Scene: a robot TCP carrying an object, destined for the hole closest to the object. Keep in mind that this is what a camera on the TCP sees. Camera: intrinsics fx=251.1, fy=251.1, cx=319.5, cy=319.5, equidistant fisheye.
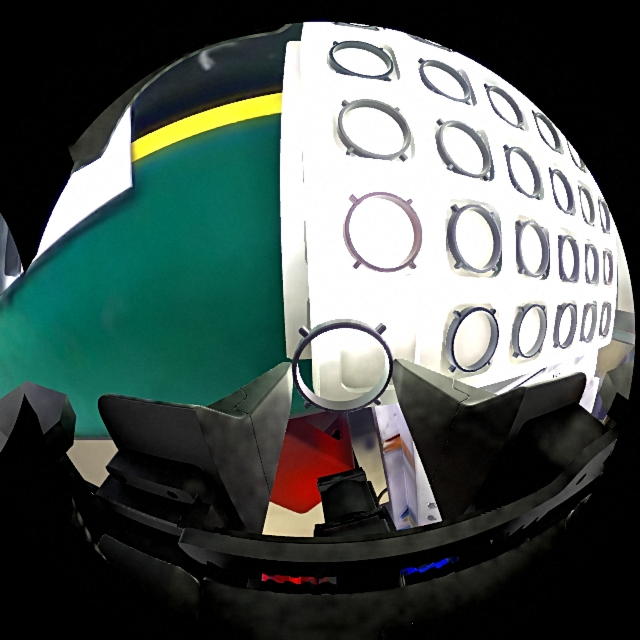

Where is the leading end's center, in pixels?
(342,365)
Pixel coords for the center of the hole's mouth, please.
(382,349)
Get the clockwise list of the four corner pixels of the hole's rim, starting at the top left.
(338,305), (423,303), (416,386), (338,394)
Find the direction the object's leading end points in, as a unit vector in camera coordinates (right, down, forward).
[0.00, -0.28, 0.96]
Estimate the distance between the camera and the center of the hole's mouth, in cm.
14.6 cm
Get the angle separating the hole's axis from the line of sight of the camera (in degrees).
26
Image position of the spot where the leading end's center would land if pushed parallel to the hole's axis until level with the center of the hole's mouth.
(334,351)
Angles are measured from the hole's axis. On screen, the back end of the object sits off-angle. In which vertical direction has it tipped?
Down
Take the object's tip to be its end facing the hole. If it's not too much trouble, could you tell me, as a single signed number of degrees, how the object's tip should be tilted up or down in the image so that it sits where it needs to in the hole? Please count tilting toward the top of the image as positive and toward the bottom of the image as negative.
-7°
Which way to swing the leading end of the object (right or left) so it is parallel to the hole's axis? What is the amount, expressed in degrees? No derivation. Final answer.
6° left
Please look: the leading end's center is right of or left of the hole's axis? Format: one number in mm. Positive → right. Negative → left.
-28
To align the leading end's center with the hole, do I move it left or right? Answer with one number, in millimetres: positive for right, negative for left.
+28
